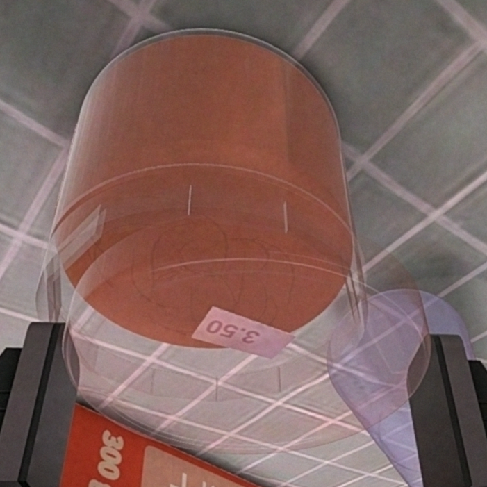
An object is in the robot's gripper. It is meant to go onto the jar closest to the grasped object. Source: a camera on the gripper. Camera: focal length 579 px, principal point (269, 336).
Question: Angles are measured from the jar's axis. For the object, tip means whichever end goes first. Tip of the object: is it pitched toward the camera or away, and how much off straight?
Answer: Away, 2°

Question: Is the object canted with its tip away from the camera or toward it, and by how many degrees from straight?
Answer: Tip away from the camera, 2°

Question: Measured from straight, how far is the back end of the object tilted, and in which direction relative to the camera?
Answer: 2°, toward the camera

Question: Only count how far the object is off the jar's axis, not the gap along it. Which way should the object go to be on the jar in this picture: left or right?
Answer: left

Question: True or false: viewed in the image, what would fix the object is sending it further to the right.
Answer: False
